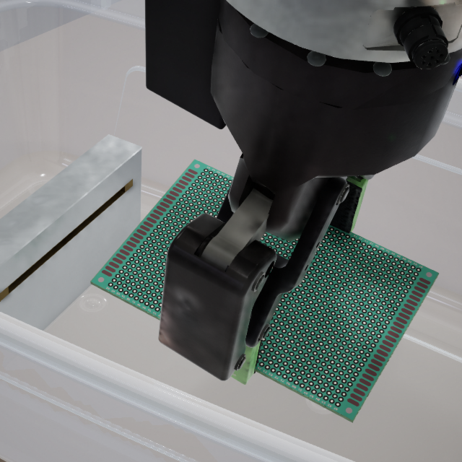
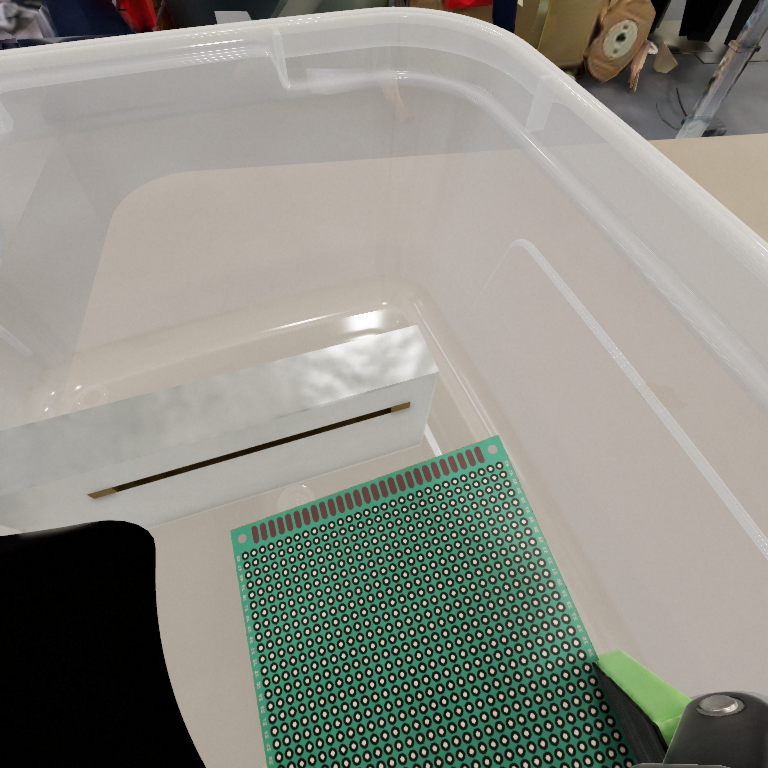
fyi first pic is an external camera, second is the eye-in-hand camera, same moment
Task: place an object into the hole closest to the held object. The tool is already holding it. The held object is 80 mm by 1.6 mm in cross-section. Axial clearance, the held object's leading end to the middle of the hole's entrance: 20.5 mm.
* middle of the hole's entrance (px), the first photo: (70, 236)
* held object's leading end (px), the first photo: (145, 218)
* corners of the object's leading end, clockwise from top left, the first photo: (194, 158), (194, 161), (90, 283), (90, 281)
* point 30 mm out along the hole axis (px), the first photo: (130, 261)
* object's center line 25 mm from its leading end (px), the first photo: (194, 242)
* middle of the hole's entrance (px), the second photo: (260, 447)
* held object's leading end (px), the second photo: (363, 483)
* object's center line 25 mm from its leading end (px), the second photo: (390, 576)
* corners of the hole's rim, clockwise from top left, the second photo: (111, 487), (391, 407), (391, 412), (117, 491)
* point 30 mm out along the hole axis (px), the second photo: (281, 548)
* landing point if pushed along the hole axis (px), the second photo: (343, 420)
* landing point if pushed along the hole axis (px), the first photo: (105, 202)
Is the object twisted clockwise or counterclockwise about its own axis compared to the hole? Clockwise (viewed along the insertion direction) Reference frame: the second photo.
counterclockwise
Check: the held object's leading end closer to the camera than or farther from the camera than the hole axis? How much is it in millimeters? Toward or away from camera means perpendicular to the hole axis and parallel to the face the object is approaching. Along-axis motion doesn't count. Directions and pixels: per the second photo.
2.7 mm closer
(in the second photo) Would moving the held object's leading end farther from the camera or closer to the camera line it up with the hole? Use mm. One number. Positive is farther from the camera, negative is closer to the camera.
2.7
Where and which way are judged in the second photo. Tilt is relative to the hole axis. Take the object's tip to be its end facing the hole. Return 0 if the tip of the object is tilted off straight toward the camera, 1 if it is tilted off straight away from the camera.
0
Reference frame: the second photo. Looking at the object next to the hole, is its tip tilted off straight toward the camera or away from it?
Its tip is tilted off toward the camera.
